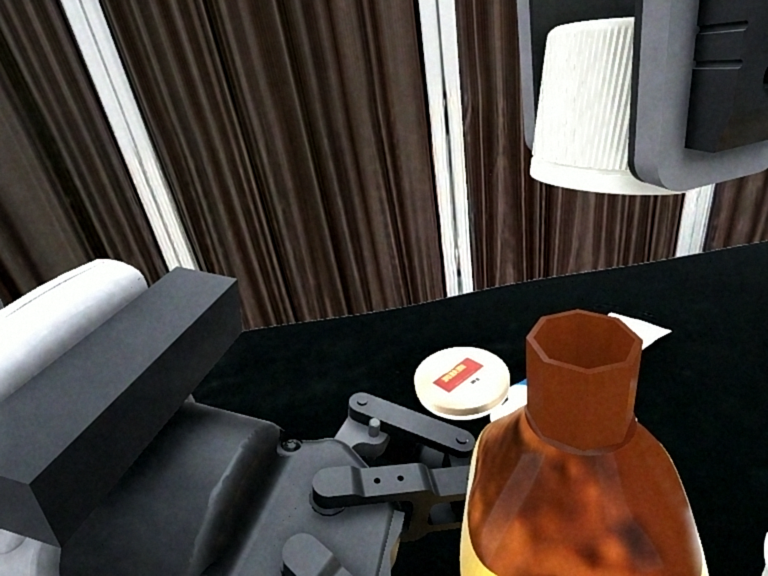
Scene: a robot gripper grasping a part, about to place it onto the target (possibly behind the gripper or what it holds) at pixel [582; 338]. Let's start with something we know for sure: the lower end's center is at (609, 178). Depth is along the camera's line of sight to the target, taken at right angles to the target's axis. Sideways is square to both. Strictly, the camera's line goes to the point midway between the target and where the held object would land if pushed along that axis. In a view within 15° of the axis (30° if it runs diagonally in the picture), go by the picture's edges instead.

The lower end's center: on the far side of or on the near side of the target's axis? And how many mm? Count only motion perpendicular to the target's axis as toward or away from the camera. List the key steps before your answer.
Lower end at (609, 178), target at (582, 338)
Gap along the axis ≈ 33.7 mm
Pushed straight on, it lands at (598, 325)
Its miss has a component of 14.2 px to the far side
Scale that way ≈ 2.59 px/mm
Offset = 14.2 / 2.59 = 5.5 mm
Answer: Far side, 5.5 mm
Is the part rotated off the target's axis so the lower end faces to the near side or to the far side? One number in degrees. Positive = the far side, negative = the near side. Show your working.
Lower end at (609, 178)
10 mm back along its center line: (620, 122)
If it were straight, that would be at (613, 123)
The difference has a component of 1.7 px to the far side
At about 1.24 px/mm, that's 1.7 / 1.24 = 1.4 mm
Its rear end leans asin(1.4 / 10) = 8° that way, so its lower end points to the near side
Answer: -8
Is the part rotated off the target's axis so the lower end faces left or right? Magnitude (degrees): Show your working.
Lower end at (609, 178)
10 mm back along its center line: (620, 122)
If it were straight, that would be at (613, 123)
The difference has a component of 6.7 px right
At about 6.2 px/mm, that's 6.7 / 6.2 = 1.1 mm
Its rear end leans asin(1.1 / 10) = 6° that way, so its lower end points left
Answer: Left, 6 degrees
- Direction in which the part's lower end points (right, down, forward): [0.00, 0.91, 0.40]
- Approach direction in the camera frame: [0.15, 0.87, 0.48]
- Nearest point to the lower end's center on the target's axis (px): (591, 188)
